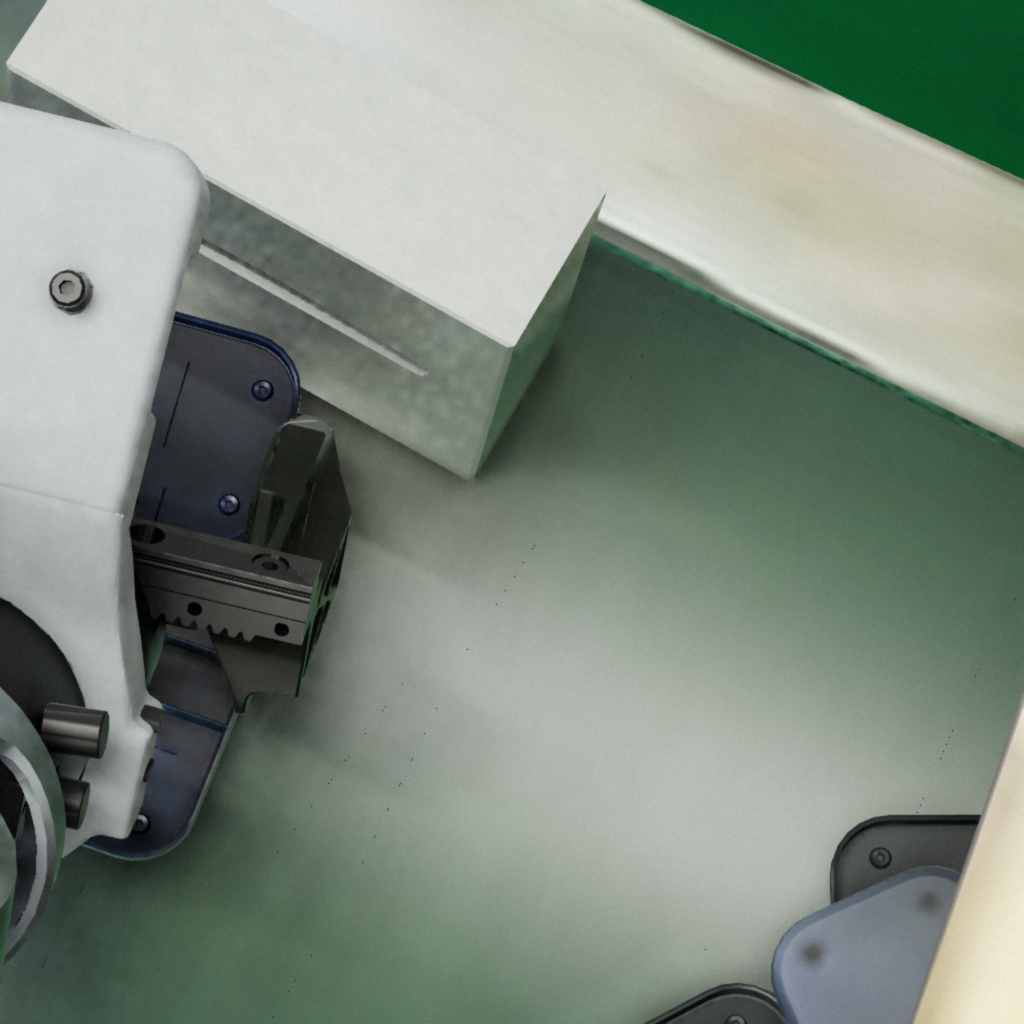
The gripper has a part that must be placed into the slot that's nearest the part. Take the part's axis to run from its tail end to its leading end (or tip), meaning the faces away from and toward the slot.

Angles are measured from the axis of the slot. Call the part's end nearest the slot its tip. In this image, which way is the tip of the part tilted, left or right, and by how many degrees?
Left, 15 degrees
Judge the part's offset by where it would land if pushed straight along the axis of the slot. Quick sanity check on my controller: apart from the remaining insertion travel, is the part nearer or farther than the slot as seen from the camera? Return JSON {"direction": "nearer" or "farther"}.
{"direction": "farther"}
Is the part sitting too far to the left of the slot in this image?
Yes
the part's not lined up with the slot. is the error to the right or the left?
to the left
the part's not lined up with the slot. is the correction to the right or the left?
to the right
